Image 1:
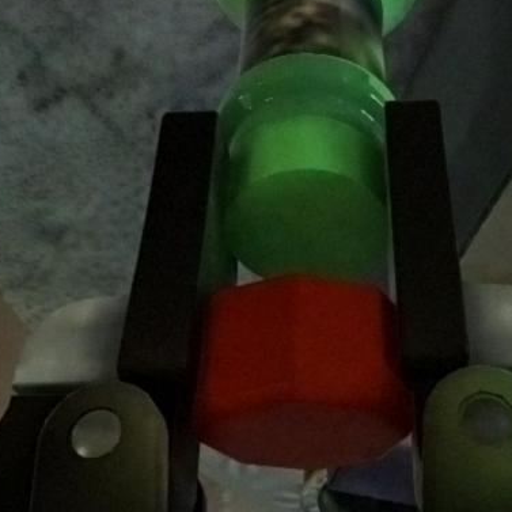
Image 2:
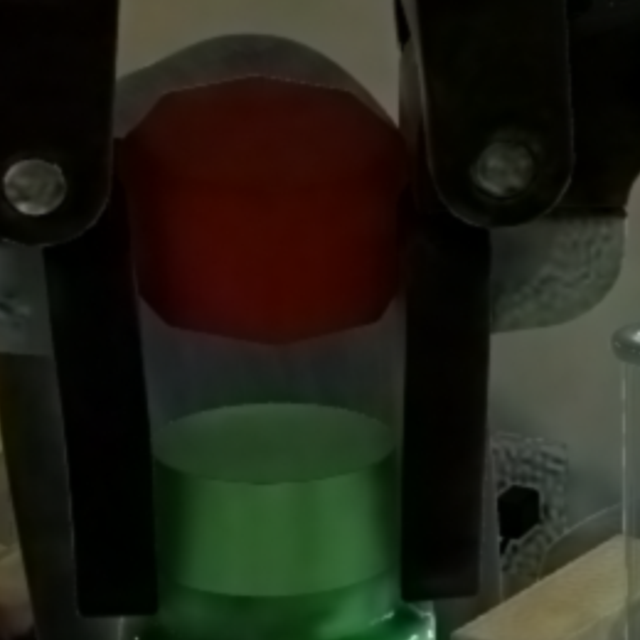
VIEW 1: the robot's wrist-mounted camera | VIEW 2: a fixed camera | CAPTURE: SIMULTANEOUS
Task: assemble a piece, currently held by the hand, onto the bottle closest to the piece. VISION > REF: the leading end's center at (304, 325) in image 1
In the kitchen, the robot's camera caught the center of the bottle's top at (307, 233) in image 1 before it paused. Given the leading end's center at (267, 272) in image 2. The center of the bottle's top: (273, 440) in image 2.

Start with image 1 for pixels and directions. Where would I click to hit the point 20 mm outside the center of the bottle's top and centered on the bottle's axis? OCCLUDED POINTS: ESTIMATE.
(303, 355)
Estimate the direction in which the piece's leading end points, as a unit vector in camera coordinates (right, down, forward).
[-0.02, -0.80, 0.59]
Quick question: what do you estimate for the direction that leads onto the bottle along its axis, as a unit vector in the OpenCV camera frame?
[-0.02, -0.64, 0.77]
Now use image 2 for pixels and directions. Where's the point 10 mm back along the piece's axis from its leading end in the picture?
(264, 169)
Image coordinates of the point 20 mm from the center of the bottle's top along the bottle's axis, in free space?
(266, 221)
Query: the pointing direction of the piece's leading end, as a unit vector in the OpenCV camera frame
[-0.07, 0.82, 0.57]
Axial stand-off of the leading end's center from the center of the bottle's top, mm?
15.5 mm
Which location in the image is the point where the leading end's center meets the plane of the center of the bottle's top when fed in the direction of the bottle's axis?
(272, 441)
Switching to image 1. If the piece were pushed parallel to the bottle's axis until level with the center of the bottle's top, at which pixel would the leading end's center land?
(307, 234)
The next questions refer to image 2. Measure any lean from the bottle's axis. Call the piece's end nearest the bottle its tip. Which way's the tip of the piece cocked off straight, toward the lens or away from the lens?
Away
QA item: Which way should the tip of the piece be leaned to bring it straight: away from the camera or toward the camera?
The tip should be leaned 14° toward the camera.
